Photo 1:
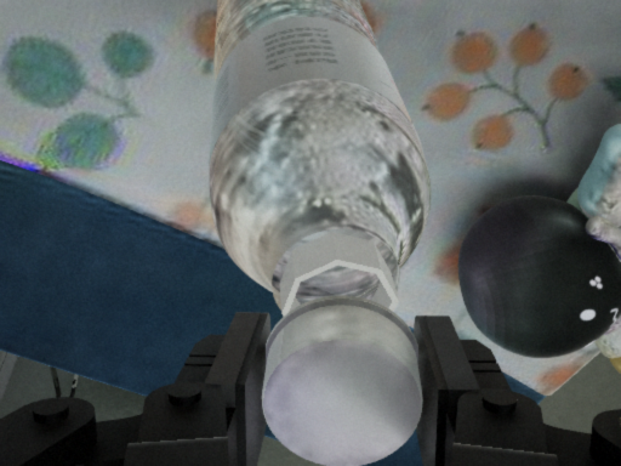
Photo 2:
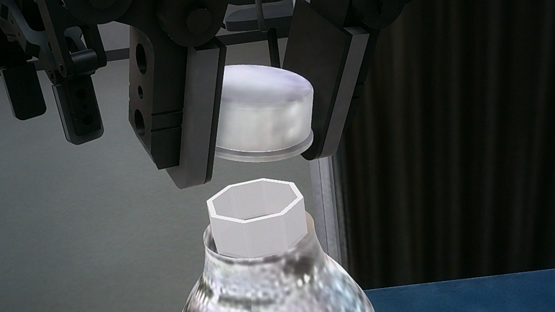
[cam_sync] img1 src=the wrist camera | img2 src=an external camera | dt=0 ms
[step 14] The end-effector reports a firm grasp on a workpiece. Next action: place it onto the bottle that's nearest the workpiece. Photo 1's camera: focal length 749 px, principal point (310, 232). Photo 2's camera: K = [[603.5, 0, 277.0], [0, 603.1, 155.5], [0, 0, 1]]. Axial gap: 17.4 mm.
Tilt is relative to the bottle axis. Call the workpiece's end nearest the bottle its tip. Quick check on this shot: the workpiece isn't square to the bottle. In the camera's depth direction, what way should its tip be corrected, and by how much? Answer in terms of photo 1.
Toward the camera, 10°
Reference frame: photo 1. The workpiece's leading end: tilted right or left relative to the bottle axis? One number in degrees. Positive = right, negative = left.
+6
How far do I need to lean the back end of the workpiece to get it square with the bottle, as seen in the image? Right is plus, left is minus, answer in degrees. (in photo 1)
6°
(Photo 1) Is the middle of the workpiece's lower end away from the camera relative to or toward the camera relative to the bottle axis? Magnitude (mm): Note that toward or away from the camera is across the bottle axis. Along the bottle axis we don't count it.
Toward, 0.3 mm
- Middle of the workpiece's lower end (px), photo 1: (341, 362)
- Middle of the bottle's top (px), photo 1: (340, 307)
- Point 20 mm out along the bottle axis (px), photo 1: (352, 371)
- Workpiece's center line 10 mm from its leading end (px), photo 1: (341, 393)
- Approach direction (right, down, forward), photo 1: [-0.08, -0.55, 0.83]
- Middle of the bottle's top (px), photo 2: (254, 198)
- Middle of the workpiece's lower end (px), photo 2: (250, 134)
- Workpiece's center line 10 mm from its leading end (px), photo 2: (252, 97)
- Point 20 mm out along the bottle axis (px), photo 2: (242, 127)
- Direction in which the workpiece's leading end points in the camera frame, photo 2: [-0.06, 0.90, 0.43]
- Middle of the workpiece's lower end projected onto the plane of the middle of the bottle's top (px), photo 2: (260, 196)
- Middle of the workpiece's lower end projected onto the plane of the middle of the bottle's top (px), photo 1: (332, 307)
